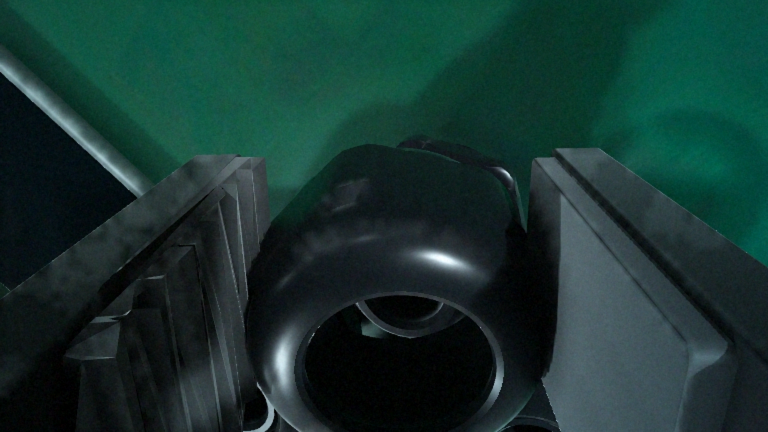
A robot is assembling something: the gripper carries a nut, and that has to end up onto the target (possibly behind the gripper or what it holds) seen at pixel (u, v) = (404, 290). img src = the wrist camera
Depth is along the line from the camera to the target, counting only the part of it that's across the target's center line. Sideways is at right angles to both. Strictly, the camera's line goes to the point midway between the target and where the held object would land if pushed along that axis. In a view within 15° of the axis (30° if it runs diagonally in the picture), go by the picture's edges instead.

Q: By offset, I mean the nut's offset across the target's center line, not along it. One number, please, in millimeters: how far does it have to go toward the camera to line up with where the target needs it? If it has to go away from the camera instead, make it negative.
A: -10.9 mm
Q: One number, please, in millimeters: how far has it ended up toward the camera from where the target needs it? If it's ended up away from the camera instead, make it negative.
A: +10.9 mm
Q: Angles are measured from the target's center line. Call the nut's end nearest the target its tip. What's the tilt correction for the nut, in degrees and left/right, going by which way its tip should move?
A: 17° right
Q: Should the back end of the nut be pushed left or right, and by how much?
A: Left, 17°
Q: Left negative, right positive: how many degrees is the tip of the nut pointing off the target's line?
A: -17°
